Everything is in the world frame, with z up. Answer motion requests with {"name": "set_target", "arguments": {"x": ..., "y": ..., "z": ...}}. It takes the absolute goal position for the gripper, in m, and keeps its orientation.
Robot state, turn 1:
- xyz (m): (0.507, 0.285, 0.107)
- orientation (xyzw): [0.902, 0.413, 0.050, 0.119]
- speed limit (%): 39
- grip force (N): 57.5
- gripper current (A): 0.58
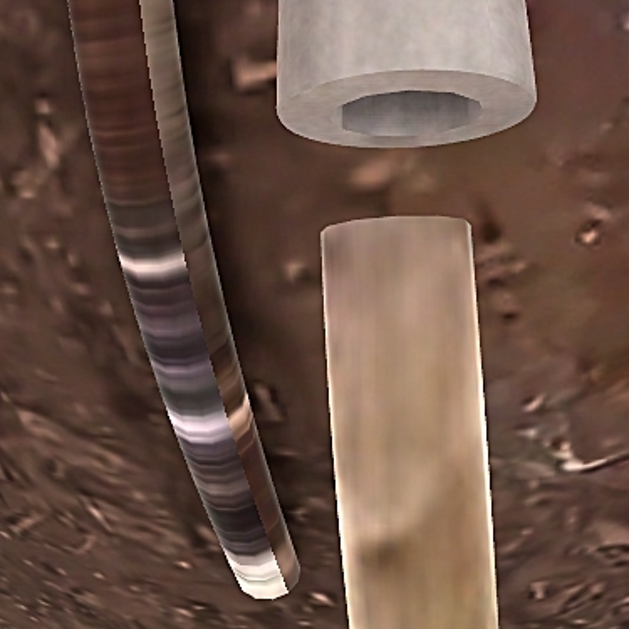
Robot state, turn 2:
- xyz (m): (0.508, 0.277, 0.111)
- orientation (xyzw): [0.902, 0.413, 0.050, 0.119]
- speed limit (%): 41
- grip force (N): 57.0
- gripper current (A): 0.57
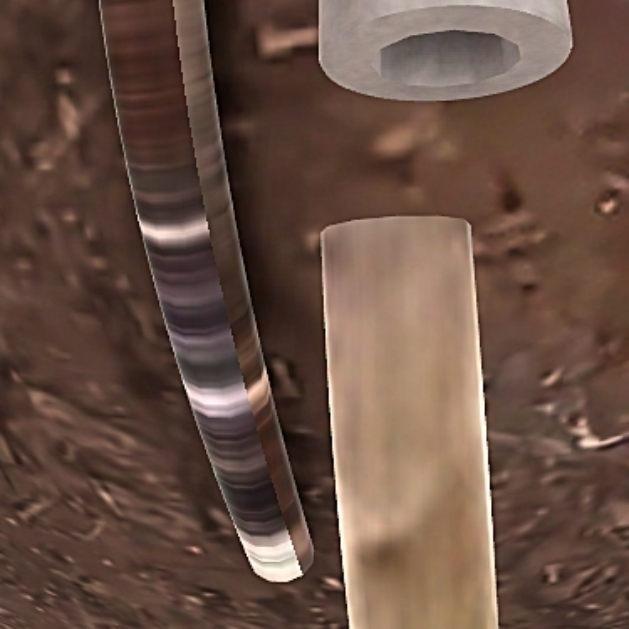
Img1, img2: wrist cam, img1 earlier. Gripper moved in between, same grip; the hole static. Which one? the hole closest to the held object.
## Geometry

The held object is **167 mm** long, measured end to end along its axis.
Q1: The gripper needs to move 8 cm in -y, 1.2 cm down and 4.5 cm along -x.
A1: {"name": "set_target", "arguments": {"x": 0.463, "y": 0.197, "z": 0.099}}

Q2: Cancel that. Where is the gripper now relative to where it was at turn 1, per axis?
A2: (0.001, -0.008, 0.004)
